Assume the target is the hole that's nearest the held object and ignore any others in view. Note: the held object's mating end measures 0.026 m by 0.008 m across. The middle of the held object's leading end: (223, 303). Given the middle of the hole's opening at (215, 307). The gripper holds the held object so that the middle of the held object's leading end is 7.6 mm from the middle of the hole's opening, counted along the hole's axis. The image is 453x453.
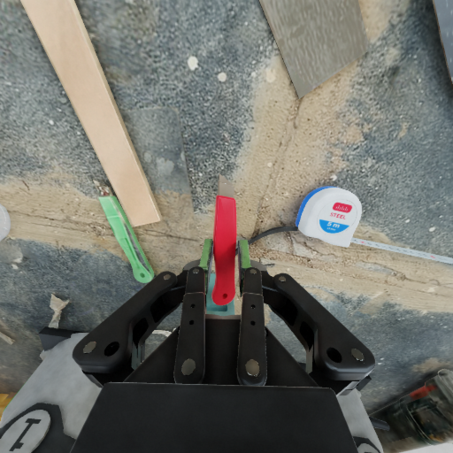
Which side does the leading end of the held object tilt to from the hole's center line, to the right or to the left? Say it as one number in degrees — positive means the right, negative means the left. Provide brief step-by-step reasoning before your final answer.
Leading end at (223, 303)
50 mm back along its center line: (223, 266)
If it were straight, that would be at (227, 266)
The difference has a component of 3.6 px to the left
At about 1.0 px/mm, that's 3.6 / 1.0 = 3.6 mm
Its tail end leans asin(3.6 / 50) = 4° that way, so its leading end points to the right
Final answer: 4
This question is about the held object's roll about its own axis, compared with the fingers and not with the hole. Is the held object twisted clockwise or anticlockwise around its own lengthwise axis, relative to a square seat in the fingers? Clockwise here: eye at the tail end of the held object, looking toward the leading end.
anticlockwise
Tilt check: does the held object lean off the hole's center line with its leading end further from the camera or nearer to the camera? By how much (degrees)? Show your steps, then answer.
If it were straight, the held object would be seen about 42° from end-on
It's seen about 42° from end-on
Its tail end leans 42 - 42 = 0°
Final answer: 0°
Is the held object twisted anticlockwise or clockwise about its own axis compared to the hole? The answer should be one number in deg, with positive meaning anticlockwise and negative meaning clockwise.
19
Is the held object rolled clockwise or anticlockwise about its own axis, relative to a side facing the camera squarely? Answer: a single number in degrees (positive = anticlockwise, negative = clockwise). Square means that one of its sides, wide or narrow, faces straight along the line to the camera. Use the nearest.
19
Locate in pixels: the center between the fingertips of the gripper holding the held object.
(225, 249)
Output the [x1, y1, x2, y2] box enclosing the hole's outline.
[202, 303, 227, 311]
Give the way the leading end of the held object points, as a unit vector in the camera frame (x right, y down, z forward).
[-0.02, 0.92, 0.40]
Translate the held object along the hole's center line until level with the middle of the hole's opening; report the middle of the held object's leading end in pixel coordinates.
(222, 308)
